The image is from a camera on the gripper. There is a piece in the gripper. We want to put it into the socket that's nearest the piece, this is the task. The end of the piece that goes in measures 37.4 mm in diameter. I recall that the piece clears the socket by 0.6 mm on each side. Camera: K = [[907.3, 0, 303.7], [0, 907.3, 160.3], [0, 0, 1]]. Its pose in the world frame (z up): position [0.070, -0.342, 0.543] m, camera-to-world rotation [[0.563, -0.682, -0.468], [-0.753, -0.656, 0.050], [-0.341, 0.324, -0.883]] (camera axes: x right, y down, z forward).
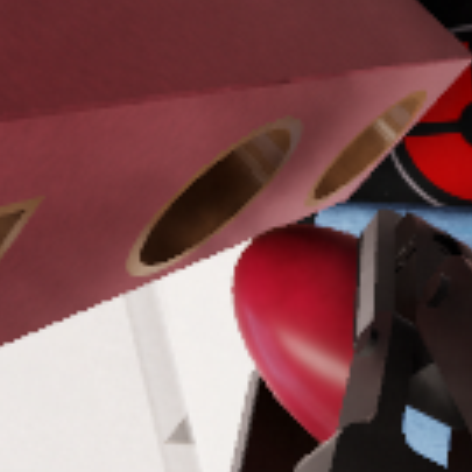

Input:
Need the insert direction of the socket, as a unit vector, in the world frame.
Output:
[0.00, 0.98, -0.20]
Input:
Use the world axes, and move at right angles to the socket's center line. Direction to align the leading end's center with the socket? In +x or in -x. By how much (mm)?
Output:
8.6 mm +x
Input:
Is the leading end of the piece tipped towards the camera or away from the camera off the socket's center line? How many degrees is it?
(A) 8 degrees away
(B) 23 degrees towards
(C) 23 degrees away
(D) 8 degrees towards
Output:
D
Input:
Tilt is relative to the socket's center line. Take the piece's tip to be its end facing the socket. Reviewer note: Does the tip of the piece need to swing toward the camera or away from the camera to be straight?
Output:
The tip needs to swing 8° away from the camera.
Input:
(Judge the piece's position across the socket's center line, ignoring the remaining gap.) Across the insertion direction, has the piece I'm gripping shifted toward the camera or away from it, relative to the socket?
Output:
It has shifted away from the camera.
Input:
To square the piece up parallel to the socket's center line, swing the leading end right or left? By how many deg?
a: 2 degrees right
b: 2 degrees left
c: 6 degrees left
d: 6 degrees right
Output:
d
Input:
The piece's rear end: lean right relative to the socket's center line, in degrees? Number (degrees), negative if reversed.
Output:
6
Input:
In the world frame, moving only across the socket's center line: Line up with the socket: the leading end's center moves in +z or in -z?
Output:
+z
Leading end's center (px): (246, 244)
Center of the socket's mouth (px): (218, 198)
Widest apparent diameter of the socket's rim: 197 px
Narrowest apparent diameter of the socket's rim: 52 px
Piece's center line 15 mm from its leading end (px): (300, 293)
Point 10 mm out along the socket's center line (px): (251, 235)
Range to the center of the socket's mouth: 17.9 cm
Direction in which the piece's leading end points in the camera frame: [-0.75, -0.66, 0.08]
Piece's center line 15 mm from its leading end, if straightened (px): (294, 298)
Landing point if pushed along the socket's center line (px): (221, 216)
